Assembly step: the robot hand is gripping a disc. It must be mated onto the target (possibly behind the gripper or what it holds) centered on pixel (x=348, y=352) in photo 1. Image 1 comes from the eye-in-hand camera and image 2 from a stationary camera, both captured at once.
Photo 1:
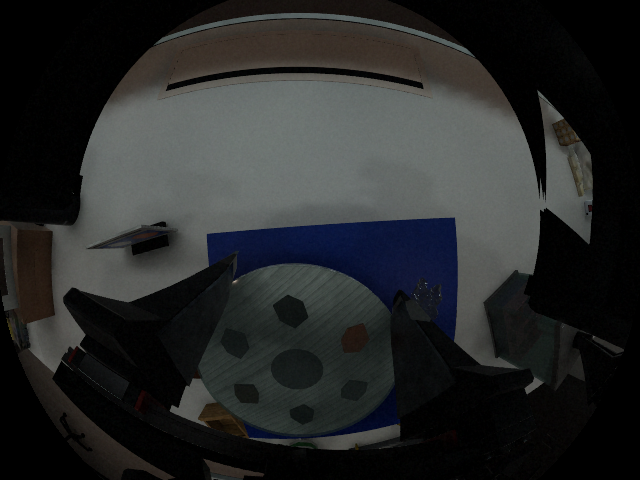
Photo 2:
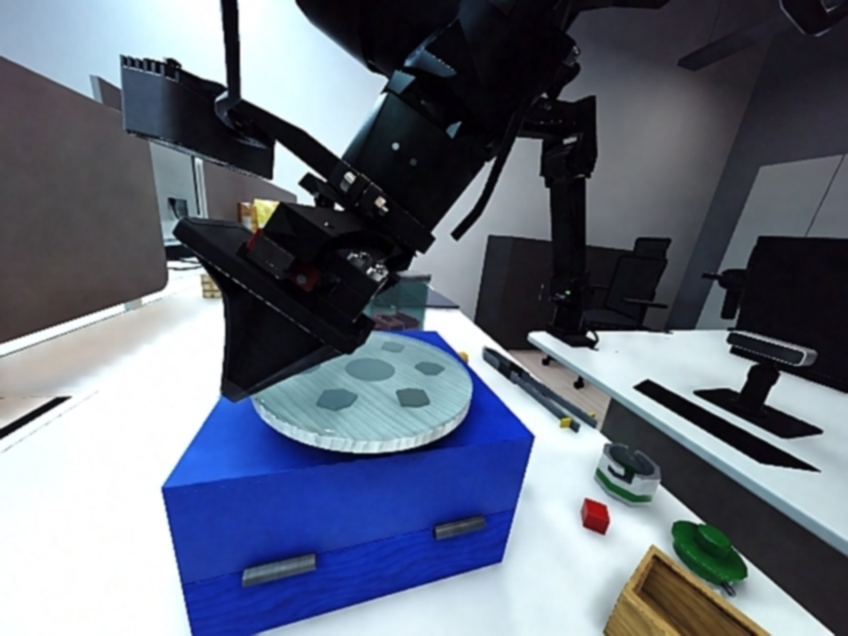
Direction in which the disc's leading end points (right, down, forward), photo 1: [-0.07, -0.04, 1.00]
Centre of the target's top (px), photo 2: (366, 370)
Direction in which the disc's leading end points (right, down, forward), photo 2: [-0.15, 0.95, 0.27]
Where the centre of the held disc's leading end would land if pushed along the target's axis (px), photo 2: (368, 395)
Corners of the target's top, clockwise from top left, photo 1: (205, 233), (455, 216), (441, 409), (248, 437)

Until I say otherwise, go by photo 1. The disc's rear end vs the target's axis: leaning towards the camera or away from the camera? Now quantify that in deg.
Away, 2.8°

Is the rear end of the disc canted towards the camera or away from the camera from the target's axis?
Away
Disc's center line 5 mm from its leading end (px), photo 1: (297, 369)
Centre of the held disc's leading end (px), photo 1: (297, 364)
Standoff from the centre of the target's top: 12.4 mm
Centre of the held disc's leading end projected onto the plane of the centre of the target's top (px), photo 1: (297, 355)
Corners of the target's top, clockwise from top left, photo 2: (263, 330), (436, 330), (536, 436), (158, 489)
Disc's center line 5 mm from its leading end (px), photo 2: (370, 370)
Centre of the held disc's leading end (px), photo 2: (369, 378)
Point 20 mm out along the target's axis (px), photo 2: (367, 345)
